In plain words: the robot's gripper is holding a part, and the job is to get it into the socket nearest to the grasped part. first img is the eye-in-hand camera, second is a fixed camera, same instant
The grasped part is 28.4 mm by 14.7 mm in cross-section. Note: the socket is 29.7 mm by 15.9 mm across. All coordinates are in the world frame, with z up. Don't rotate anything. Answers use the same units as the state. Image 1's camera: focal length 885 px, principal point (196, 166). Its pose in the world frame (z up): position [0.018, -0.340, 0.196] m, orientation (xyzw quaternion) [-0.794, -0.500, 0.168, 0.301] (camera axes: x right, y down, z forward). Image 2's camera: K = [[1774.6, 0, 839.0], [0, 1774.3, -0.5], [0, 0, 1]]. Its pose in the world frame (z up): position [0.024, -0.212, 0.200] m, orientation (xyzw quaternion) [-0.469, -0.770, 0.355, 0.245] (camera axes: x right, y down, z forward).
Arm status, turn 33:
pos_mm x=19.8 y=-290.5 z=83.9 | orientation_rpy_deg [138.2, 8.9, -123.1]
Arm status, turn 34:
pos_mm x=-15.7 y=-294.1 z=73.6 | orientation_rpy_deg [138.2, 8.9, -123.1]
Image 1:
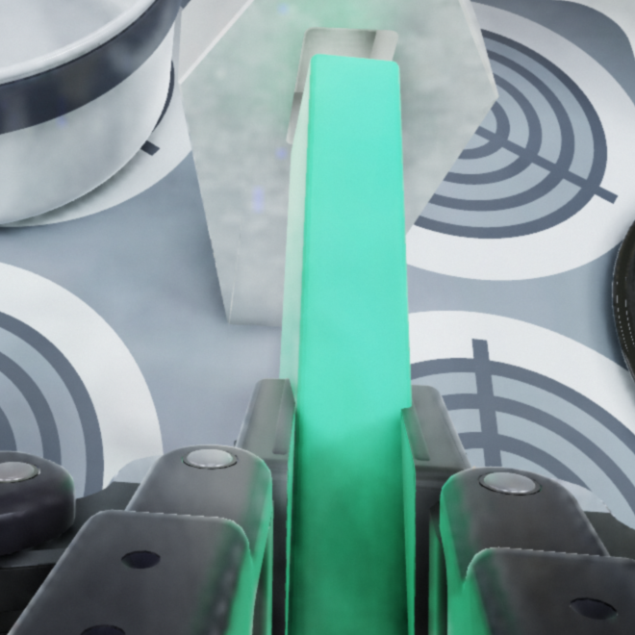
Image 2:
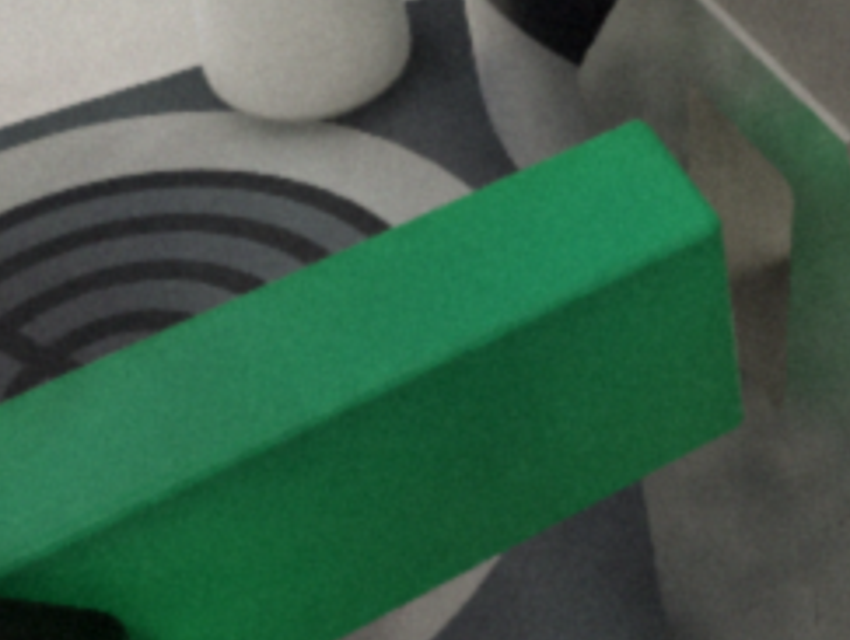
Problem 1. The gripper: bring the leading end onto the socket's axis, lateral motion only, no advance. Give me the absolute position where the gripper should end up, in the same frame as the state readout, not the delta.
x=-15.8 y=-294.2 z=73.6

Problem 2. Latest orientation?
[138.2, 8.9, -123.1]
